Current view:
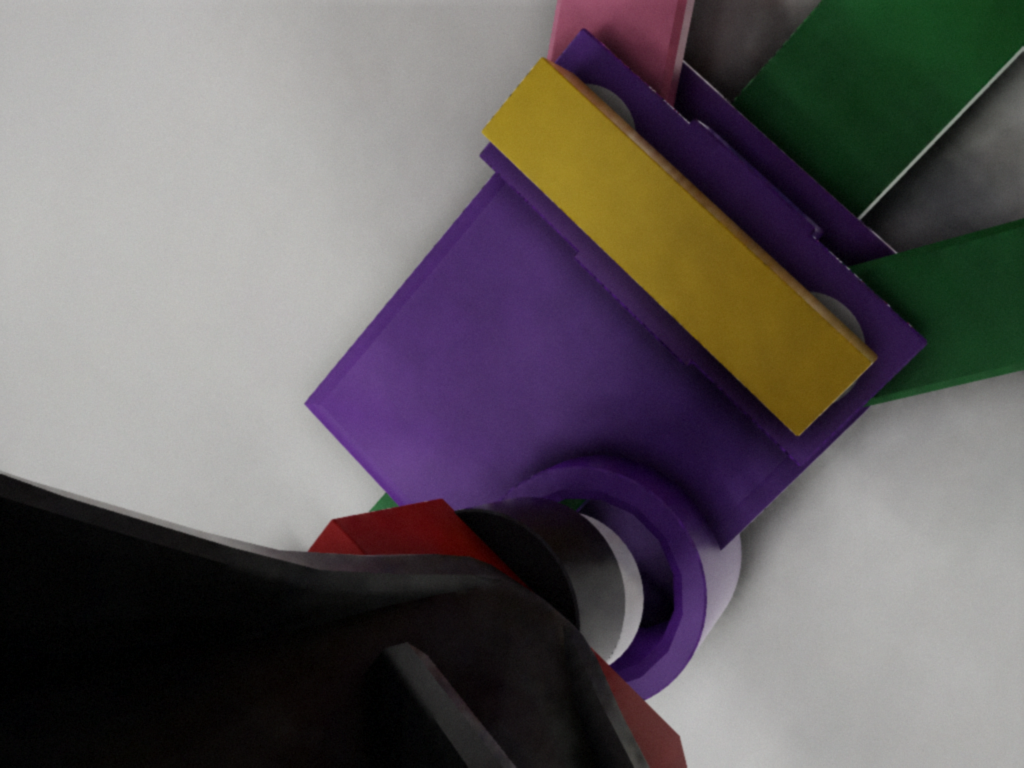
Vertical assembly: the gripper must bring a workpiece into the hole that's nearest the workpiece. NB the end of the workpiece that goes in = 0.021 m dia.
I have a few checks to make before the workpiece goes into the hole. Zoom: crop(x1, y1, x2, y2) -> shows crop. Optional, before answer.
crop(440, 398, 810, 768)
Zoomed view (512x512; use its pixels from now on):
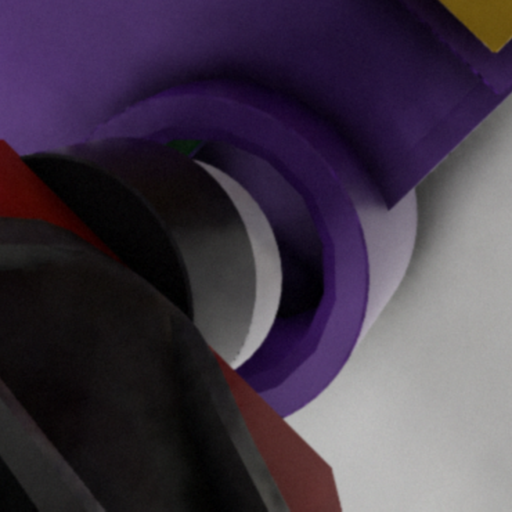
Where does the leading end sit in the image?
(180, 266)
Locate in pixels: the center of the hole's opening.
(198, 265)
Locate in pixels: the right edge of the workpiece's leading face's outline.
(285, 277)
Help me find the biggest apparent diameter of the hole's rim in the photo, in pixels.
272
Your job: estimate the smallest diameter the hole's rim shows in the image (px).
247
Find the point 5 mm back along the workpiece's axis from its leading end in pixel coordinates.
(160, 275)
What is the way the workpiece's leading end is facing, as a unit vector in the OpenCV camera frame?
[0.40, 0.00, 0.92]
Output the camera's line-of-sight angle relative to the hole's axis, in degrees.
22.4
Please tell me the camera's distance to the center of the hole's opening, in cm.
16.4 cm
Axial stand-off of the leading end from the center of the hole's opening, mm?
8.9 mm
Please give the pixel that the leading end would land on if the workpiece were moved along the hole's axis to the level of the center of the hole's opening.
(207, 244)
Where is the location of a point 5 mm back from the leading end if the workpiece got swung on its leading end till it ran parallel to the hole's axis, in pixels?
(163, 280)
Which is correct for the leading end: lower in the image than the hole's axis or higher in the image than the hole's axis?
higher
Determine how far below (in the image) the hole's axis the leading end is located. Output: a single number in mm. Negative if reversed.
-2.2
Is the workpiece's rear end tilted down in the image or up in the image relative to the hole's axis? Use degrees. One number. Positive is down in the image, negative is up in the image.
-4.8
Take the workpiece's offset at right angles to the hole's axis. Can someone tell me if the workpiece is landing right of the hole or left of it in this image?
It's landing right of it.
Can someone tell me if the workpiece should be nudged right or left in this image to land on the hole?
It should be nudged left.
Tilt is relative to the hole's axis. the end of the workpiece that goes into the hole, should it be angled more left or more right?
left
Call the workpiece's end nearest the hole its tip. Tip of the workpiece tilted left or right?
Right
